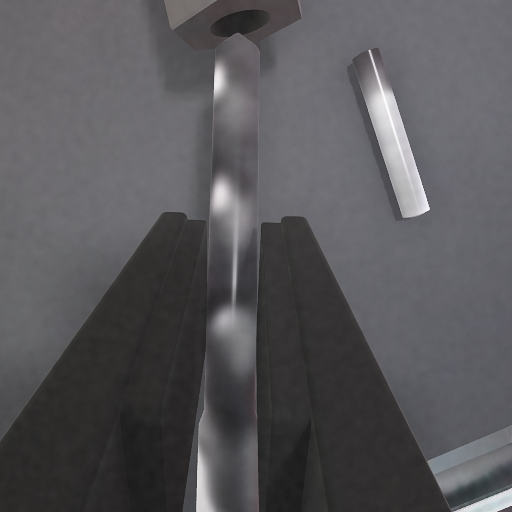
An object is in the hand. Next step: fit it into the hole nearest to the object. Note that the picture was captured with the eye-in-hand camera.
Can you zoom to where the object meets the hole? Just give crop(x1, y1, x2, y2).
crop(110, 0, 380, 270)
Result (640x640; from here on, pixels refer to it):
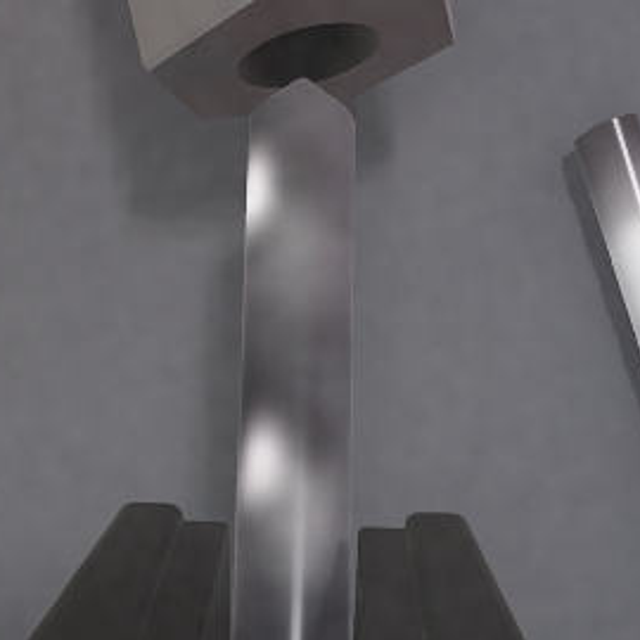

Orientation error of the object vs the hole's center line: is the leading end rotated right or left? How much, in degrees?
right, 12°

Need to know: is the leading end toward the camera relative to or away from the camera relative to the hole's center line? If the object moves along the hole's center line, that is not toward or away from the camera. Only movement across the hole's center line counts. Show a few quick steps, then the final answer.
Leading end at (303,81), hole at (308,56)
Gap along the axis ≈ 2.8 mm
Pushed straight in, it lands at (295,43)
Its miss has a component of 15.8 px toward the camera
Scale that way ≈ 5.11 px/mm
Offset = 15.8 / 5.11 = 3.1 mm
=> toward

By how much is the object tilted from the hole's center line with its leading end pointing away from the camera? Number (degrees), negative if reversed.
+14

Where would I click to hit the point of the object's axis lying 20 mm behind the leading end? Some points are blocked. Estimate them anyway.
(297,335)

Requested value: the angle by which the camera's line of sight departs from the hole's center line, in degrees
70°

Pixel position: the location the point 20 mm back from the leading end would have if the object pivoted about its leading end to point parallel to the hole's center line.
(359,344)
